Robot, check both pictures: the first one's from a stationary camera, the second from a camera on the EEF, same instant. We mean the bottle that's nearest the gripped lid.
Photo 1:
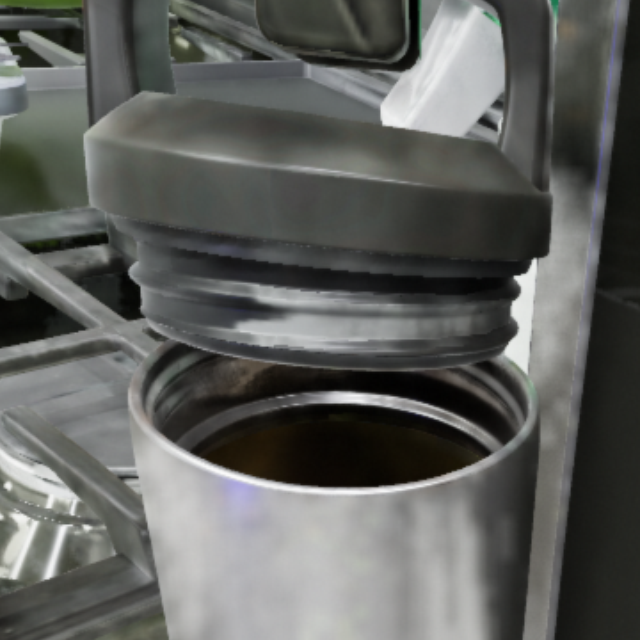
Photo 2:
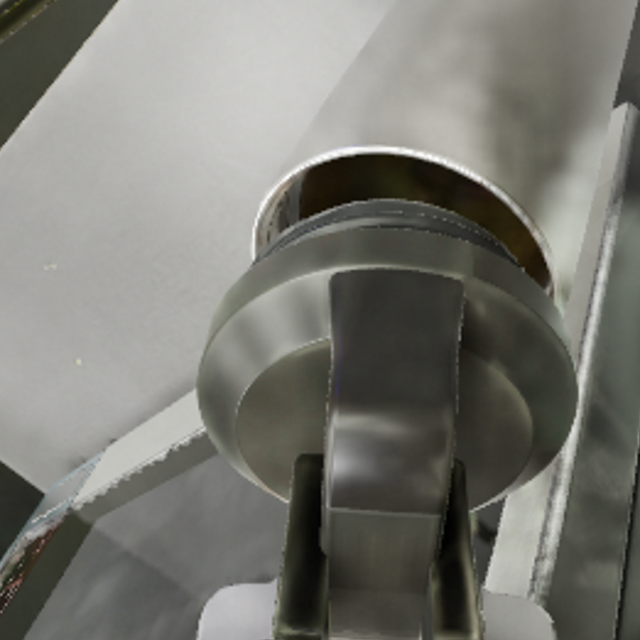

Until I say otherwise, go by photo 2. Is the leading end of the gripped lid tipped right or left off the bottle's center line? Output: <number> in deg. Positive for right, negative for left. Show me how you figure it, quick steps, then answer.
Leading end at (388, 315)
50 mm back along its center line: (380, 498)
If it were straight, that would be at (312, 489)
The difference has a component of 65.8 px right
At about 5.46 px/mm, that's 65.8 / 5.46 = 12.1 mm
Its back end leans asin(12.1 / 50) = 14° that way, so its leading end points left
Final answer: -14

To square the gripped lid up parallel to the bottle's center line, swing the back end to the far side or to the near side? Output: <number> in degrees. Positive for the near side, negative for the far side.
-4
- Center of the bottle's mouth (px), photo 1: (343, 387)
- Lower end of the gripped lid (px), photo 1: (336, 337)
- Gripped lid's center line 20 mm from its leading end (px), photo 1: (334, 222)
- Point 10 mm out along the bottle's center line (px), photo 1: (341, 337)
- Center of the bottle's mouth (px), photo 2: (398, 290)
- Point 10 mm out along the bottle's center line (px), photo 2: (385, 318)
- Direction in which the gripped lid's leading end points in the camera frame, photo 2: [0.06, -0.74, 0.67]
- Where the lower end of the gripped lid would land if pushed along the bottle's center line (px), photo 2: (400, 287)
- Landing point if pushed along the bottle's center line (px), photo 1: (338, 385)

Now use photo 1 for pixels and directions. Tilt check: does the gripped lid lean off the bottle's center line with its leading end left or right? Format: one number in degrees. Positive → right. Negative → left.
-2

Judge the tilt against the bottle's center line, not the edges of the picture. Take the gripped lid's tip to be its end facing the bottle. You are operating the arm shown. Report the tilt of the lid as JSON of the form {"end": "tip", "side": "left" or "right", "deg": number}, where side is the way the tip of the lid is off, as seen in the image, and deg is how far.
{"end": "tip", "side": "left", "deg": 2}
